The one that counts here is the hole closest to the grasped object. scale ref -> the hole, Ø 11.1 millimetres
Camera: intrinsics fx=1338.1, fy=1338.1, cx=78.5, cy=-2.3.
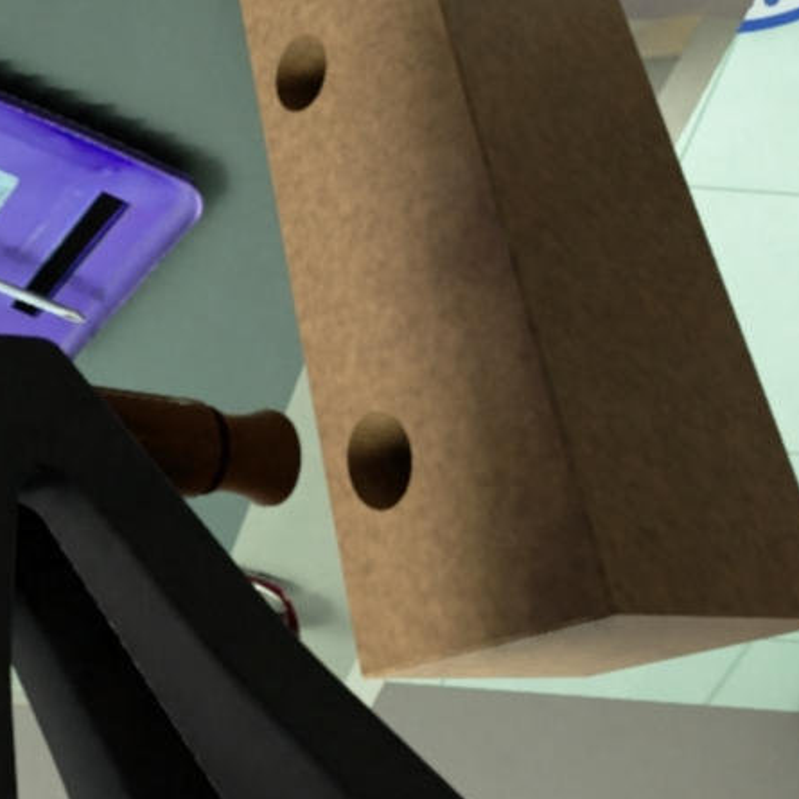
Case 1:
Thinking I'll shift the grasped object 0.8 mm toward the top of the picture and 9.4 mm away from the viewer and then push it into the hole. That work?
Yes. It's already straight, so go ahead.

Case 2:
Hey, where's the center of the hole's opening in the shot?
(378, 460)

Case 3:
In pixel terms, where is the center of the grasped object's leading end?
(275, 458)

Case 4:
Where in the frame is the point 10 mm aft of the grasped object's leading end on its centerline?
(195, 448)

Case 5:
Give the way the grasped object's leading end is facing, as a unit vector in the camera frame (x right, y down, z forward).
[0.86, 0.25, 0.45]

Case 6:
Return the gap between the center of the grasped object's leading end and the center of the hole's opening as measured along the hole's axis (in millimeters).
22.5

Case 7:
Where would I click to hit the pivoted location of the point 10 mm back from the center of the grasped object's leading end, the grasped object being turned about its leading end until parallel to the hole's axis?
(195, 451)

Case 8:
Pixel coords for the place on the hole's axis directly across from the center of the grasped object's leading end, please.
(221, 445)

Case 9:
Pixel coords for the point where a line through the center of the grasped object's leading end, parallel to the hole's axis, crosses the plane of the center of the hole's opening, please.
(437, 472)
